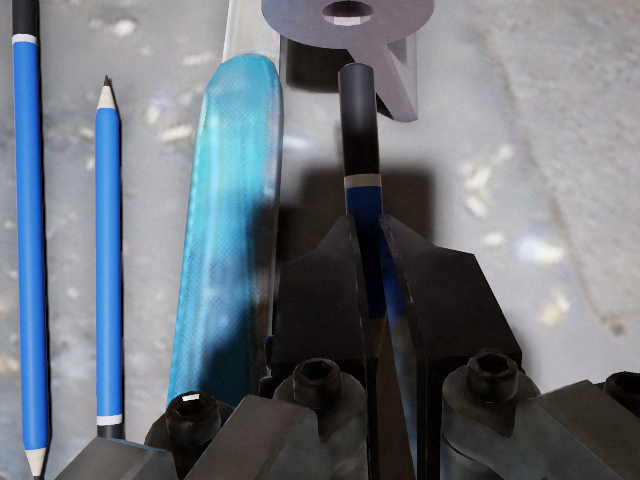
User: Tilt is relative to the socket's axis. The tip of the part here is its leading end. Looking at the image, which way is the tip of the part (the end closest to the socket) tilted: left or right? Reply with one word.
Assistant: left
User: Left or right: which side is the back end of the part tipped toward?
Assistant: Right
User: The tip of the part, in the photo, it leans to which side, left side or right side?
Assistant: left
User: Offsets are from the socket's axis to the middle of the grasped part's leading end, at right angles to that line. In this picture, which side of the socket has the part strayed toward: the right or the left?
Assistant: It has strayed toward the right.
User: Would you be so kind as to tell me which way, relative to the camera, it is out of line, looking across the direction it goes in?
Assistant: Away from the camera
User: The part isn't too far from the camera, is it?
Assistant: Yes, it is.
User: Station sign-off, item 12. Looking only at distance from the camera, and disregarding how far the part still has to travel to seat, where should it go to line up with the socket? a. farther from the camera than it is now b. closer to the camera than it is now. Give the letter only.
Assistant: b
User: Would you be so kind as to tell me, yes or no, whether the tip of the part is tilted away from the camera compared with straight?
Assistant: No
